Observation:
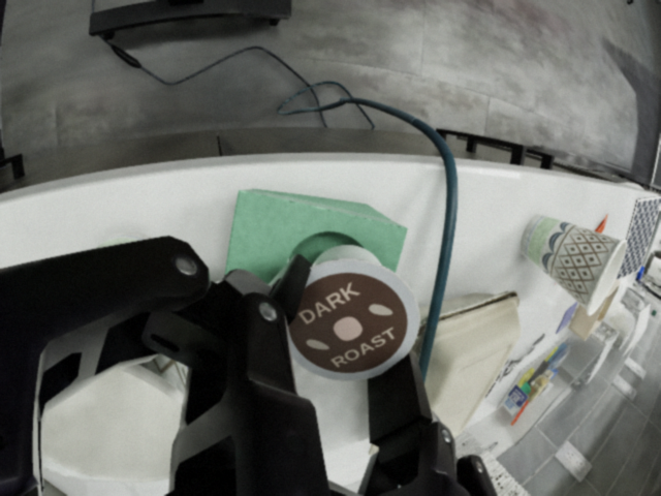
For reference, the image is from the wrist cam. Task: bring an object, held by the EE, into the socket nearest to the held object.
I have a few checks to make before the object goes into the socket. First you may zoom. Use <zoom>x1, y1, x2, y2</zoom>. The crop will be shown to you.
<zoom>260, 170, 470, 380</zoom>
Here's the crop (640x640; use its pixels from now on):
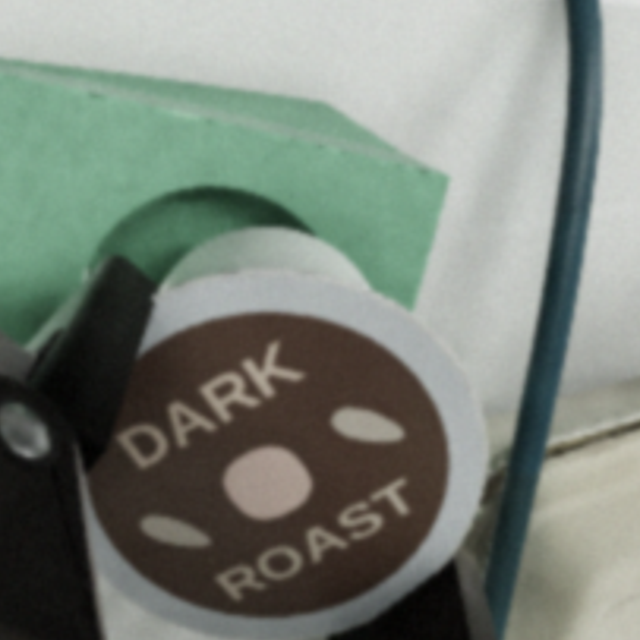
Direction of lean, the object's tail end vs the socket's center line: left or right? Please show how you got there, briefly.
Leading end at (265, 336)
30 mm back along its center line: (266, 424)
If it were straight, that would be at (287, 408)
The difference has a component of 24.1 px left
At about 7.72 px/mm, that's 24.1 / 7.72 = 3.1 mm
Its tail end leans asin(3.1 / 30) = 6° that way, so its leading end points right
=> left
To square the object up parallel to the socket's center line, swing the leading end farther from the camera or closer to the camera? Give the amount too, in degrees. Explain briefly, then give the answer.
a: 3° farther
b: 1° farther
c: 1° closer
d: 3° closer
Leading end at (265, 336)
30 mm back along its center line: (266, 424)
If it were straight, that would be at (287, 408)
The difference has a component of 12.1 px farther from the camera
At about 7.0 px/mm, that's 12.1 / 7.0 = 1.7 mm
Its tail end leans asin(1.7 / 30) = 3° that way, so its leading end points closer to the camera
=> a
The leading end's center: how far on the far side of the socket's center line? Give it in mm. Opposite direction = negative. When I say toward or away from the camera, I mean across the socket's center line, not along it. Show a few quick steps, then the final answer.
Leading end at (265, 336), socket at (210, 316)
Gap along the axis ≈ 2.3 mm
Pushed straight in, it lands at (263, 331)
Its miss has a component of 26.3 px farther from the camera
Scale that way ≈ 5.87 px/mm
Offset = 26.3 / 5.87 = 4.5 mm
=> 4.5
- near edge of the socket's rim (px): (181, 188)
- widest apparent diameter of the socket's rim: 263 px
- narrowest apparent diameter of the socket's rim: 249 px
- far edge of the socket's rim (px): (237, 434)
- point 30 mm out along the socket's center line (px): (219, 383)
